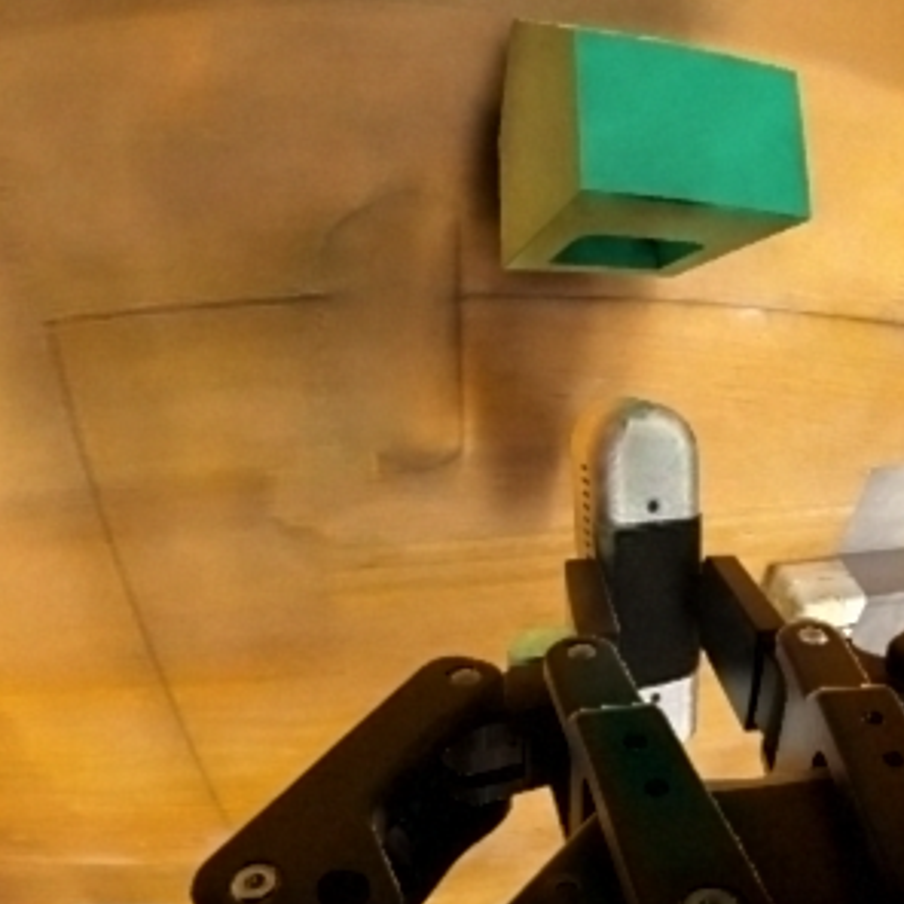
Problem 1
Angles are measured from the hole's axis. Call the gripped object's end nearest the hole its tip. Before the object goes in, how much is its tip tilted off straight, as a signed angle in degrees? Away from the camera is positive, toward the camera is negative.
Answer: -7°
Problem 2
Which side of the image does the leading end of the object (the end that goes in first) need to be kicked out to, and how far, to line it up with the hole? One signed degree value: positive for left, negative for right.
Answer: -2°
